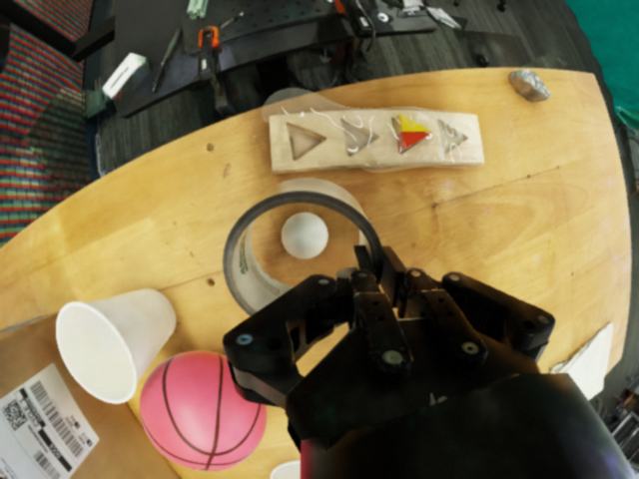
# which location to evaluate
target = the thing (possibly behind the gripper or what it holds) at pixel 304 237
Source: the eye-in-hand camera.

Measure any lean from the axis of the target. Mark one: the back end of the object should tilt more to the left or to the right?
right
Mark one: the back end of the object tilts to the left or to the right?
left
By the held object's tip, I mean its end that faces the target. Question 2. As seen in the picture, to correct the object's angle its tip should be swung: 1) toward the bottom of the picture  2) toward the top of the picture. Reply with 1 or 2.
1
